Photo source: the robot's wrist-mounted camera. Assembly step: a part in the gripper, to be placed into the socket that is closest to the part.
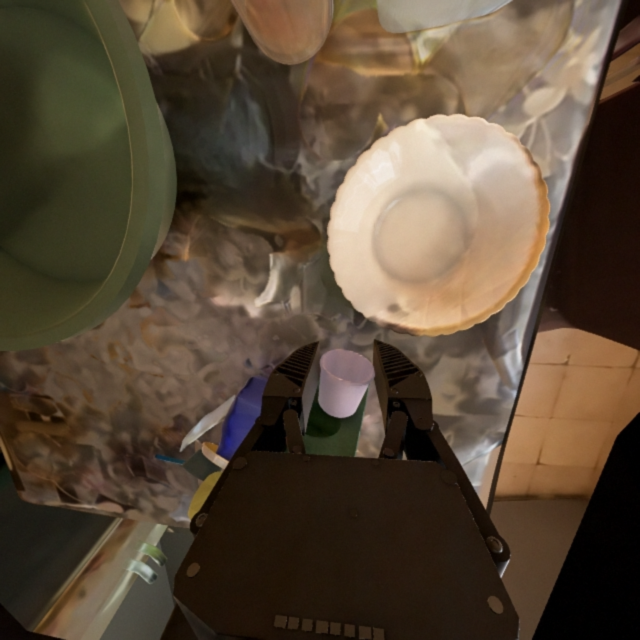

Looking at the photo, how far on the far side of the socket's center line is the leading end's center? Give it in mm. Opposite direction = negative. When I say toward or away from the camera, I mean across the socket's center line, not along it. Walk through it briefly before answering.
Leading end at (337, 403), socket at (315, 418)
Gap along the axis ≈ 4.0 mm
Pushed straight in, it lands at (335, 408)
Its miss has a component of 15.3 px further from the camera
Scale that way ≈ 0.82 px/mm
Offset = 15.3 / 0.82 = 18.7 mm
Final answer: 18.7
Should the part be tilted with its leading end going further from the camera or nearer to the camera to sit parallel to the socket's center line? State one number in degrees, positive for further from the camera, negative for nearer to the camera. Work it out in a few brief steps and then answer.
Leading end at (337, 403)
30 mm back along its center line: (345, 373)
If it were straight, that would be at (346, 370)
The difference has a component of 2.7 px nearer to the camera
At about 0.63 px/mm, that's 2.7 / 0.63 = 4.3 mm
Its back end leans asin(4.3 / 30) = 8° that way, so its leading end points further from the camera
Final answer: -8
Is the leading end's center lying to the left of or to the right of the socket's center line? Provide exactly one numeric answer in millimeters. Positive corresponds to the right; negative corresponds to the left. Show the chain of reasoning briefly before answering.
Leading end at (337, 403), socket at (315, 418)
Gap along the axis ≈ 4.0 mm
Pushed straight in, it lands at (335, 408)
Its miss has a component of 17.3 px to the right
Scale that way ≈ 1.34 px/mm
Offset = 17.3 / 1.34 = 12.9 mm
Final answer: 12.9
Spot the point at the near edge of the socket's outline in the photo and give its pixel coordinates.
(310, 435)
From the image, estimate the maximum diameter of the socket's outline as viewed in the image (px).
52 px
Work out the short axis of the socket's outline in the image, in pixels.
34 px
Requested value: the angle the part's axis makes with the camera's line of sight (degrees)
48°
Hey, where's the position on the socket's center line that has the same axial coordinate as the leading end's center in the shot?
(316, 413)
